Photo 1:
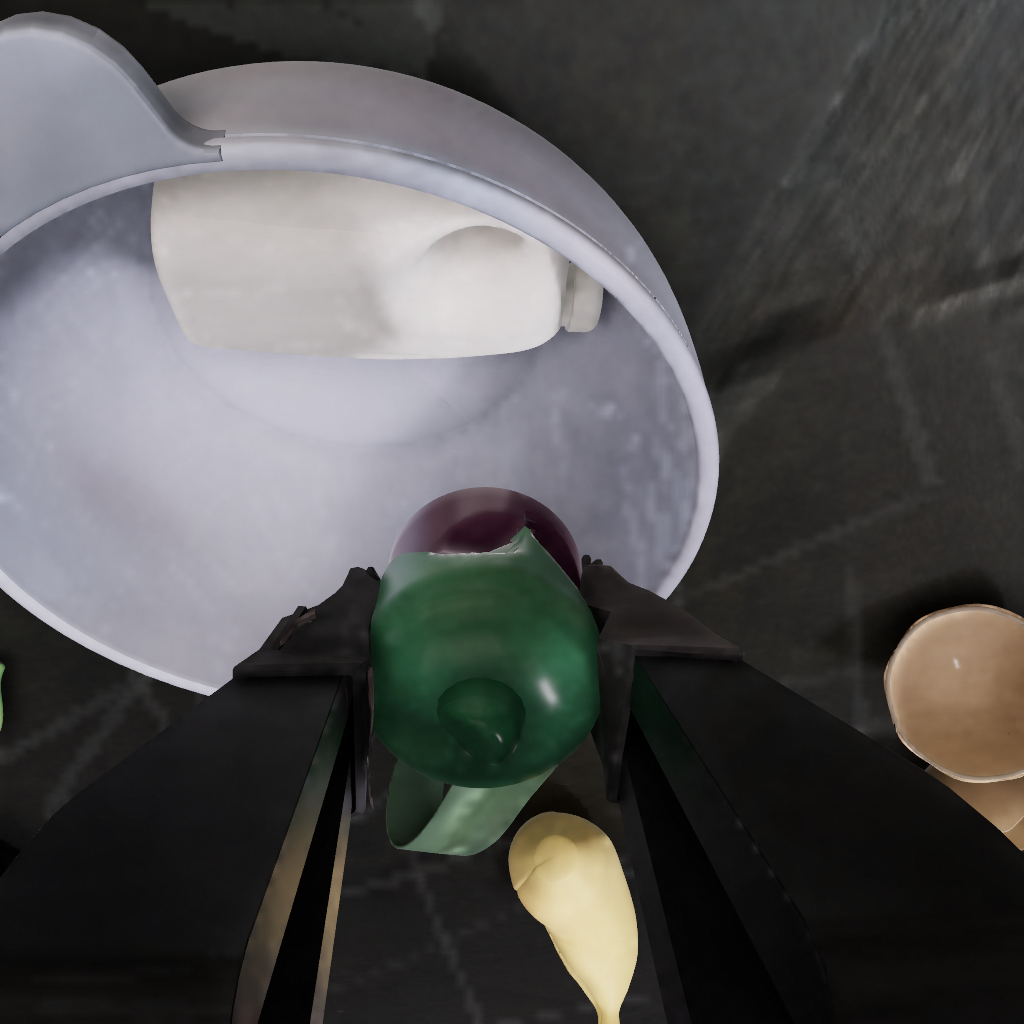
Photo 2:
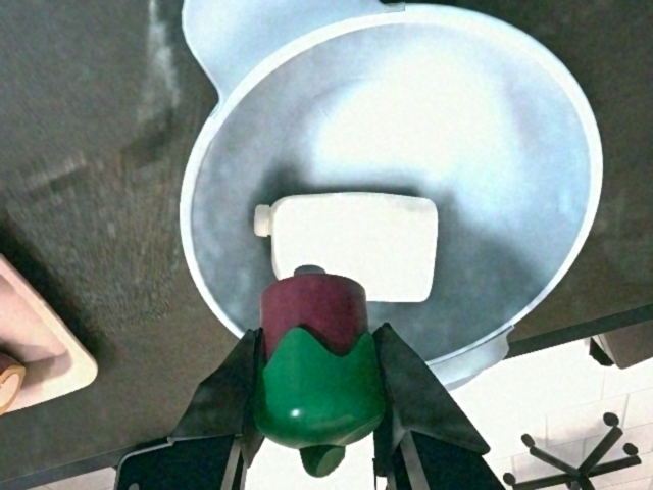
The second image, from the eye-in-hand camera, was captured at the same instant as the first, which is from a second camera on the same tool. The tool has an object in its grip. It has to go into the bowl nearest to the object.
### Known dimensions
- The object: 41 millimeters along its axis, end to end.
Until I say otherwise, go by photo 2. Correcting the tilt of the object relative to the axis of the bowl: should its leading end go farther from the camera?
Yes
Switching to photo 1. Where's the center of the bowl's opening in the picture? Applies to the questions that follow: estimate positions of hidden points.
[326, 505]
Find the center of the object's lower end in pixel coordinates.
[484, 572]
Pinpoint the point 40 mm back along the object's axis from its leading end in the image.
[483, 740]
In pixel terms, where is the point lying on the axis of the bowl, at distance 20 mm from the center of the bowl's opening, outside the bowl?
[312, 608]
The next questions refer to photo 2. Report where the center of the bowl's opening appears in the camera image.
[393, 244]
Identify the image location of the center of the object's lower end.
[313, 295]
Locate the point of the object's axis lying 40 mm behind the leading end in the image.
[322, 473]
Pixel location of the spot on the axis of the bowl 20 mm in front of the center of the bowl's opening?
[410, 289]
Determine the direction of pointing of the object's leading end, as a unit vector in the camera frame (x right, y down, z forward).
[-0.07, -0.85, 0.53]
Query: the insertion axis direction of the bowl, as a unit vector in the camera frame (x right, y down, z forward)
[-0.08, -0.57, 0.82]
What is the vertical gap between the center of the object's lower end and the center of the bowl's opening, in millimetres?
16.8 mm
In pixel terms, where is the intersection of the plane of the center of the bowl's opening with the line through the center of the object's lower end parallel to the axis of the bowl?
[310, 257]
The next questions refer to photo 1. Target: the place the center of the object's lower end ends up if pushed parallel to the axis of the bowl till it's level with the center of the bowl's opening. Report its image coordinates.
[484, 487]
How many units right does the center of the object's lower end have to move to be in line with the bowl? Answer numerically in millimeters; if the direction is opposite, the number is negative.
-24.0
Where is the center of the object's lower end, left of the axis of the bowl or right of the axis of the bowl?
Right
